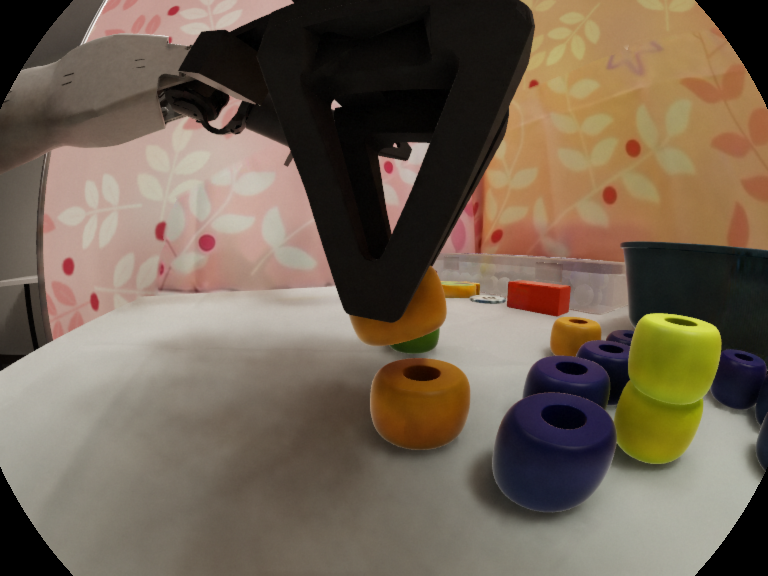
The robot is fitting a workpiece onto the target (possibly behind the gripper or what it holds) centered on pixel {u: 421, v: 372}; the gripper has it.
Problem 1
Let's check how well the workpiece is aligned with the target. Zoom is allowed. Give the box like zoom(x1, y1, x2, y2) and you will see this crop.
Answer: zoom(300, 230, 510, 440)
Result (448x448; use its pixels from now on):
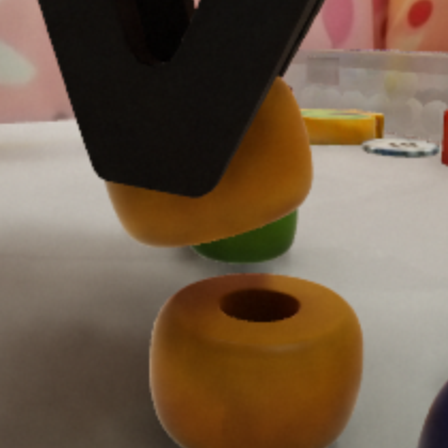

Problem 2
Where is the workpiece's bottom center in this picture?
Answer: (222, 221)

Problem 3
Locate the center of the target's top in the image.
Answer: (259, 303)

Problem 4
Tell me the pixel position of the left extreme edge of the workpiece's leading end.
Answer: (135, 242)

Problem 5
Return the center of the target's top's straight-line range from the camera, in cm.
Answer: 8.2 cm

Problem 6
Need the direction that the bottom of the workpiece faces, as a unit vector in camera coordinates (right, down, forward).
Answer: [0.26, 0.97, 0.02]

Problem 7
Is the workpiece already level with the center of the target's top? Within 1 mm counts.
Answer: No

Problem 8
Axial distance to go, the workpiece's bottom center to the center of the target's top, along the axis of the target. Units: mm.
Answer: 8.6 mm

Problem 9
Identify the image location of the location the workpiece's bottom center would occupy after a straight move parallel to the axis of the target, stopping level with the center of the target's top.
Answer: (221, 278)

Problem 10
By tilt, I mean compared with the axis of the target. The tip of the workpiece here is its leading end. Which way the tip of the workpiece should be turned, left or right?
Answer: It should be turned to the left.

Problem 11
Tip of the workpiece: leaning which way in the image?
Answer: Right

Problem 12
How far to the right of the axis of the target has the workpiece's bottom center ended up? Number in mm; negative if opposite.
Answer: -5.3

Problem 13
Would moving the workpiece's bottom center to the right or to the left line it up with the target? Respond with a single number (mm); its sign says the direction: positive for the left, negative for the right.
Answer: -5.3

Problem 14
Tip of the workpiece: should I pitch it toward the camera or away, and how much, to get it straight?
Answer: Away, 4°

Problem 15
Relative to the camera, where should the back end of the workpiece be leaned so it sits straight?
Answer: Toward the camera

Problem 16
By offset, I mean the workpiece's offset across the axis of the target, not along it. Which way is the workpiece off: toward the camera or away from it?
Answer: Away from the camera, 8.7 mm.

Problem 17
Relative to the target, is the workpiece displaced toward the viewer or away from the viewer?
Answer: Away from the viewer
